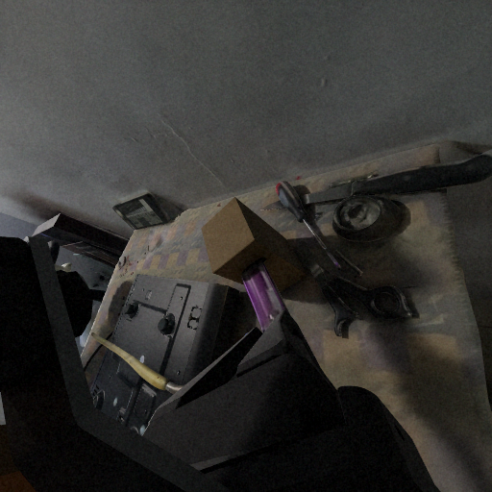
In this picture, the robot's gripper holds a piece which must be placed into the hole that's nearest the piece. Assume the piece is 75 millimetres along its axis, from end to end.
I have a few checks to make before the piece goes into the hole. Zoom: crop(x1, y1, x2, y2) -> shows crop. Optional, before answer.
crop(200, 230, 300, 330)
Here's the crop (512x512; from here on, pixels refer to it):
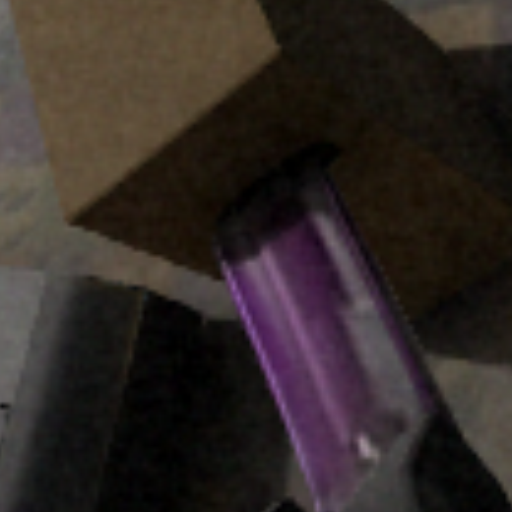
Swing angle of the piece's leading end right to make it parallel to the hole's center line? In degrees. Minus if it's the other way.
1
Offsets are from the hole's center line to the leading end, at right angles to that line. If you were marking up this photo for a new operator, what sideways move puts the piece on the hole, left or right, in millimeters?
Right, 2.4 mm
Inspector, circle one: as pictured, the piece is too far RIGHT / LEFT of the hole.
Left
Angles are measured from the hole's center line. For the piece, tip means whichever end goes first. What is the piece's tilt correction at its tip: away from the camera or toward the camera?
The tip needs 5° away from the camera.
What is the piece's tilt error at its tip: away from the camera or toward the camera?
The tip is off by 5° toward the camera.
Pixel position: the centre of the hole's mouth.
[275, 187]
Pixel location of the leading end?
[265, 204]
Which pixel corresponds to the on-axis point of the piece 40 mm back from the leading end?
[368, 444]
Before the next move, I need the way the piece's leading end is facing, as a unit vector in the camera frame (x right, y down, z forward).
[-0.34, -0.76, 0.56]
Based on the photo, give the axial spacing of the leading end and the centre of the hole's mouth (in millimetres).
3.6 mm
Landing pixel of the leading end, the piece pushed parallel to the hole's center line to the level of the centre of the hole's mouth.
[258, 186]
